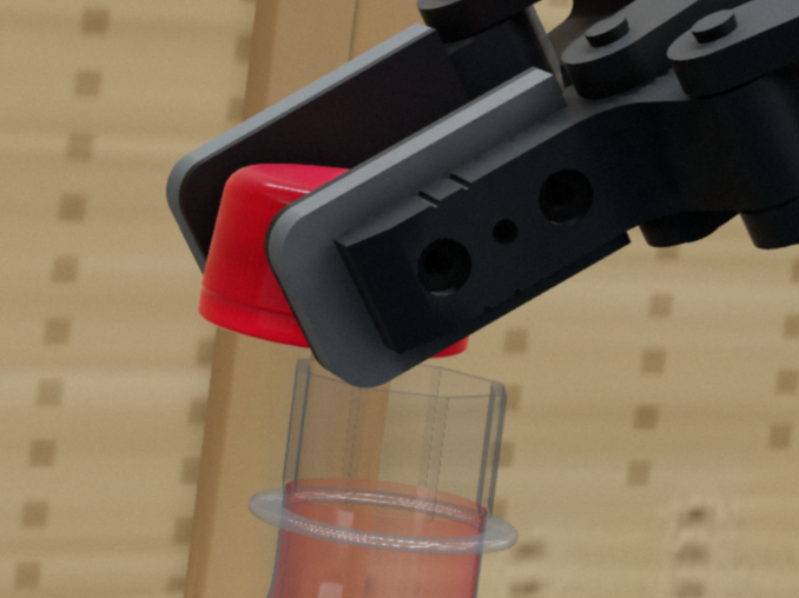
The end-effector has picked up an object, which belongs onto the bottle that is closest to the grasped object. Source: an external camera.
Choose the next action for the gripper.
Move the object 8.6 mm right and 2.8 mm away from the camera. Then push it straight on.

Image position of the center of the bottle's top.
(401, 377)

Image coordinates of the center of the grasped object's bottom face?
(332, 332)

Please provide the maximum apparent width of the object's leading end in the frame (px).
272 px

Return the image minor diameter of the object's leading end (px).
42 px

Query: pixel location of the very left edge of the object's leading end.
(197, 313)

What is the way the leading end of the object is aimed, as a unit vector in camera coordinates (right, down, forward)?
[-0.13, 0.98, 0.16]

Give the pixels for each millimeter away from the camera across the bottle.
1.3

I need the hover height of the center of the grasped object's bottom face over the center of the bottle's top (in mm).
4.8 mm

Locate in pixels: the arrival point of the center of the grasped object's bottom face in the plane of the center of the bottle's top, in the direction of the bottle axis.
(327, 371)
